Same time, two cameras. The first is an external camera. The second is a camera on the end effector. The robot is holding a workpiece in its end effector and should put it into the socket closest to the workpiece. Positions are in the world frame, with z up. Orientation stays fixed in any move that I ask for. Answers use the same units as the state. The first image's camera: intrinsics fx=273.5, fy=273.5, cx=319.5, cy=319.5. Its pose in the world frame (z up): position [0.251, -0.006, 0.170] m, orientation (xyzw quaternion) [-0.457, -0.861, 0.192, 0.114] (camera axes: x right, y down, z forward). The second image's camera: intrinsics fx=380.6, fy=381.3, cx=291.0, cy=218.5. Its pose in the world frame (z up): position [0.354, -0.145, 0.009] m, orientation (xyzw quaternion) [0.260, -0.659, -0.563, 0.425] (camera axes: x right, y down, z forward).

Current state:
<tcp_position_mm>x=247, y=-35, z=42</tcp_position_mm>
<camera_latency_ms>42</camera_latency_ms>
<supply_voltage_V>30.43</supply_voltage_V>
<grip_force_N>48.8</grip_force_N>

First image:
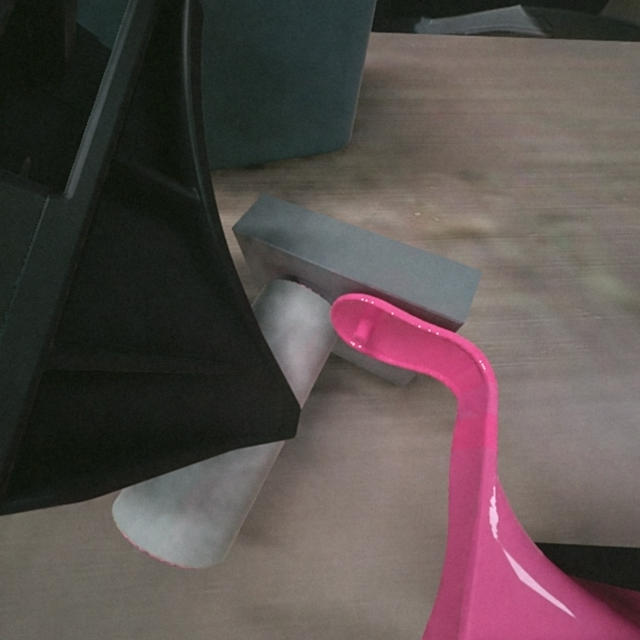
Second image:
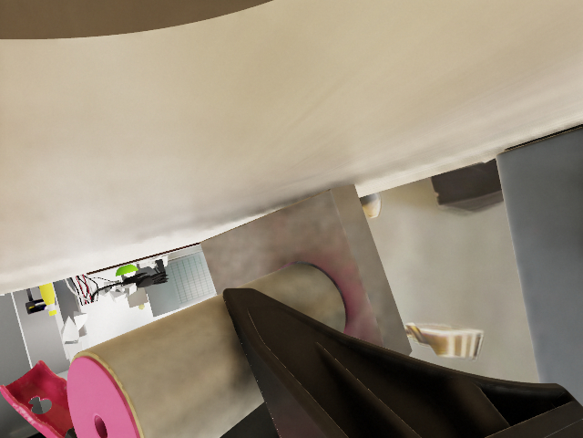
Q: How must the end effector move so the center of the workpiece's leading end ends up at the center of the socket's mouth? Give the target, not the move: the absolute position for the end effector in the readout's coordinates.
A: x=245, y=-33, z=42

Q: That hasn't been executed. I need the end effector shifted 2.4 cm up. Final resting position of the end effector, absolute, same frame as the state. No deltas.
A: x=247, y=-35, z=66
